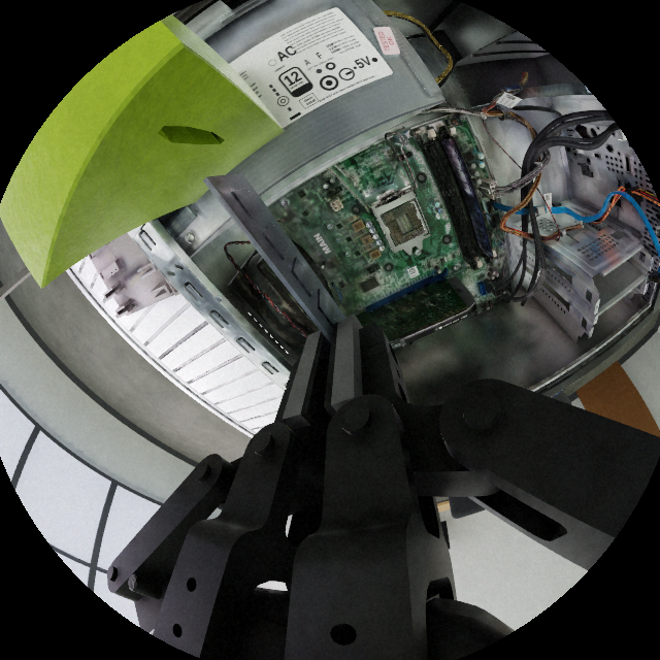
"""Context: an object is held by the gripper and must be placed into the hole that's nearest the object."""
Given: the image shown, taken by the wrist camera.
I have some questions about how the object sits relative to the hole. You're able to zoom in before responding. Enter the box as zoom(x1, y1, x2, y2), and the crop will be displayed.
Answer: zoom(90, 40, 400, 350)
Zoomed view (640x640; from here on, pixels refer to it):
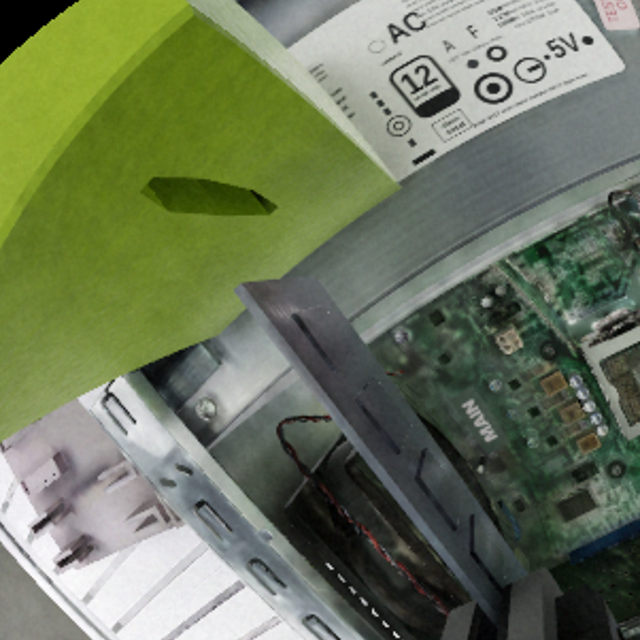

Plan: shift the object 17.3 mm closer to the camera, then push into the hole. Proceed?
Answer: Yes. It's already straight, so go ahead.
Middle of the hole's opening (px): (223, 200)
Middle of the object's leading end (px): (281, 280)
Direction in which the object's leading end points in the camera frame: [-0.51, -0.67, -0.54]
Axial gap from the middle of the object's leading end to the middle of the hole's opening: 8.4 mm
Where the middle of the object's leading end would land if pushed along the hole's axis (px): (247, 237)
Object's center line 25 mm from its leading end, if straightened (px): (385, 417)
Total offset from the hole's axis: 17.3 mm
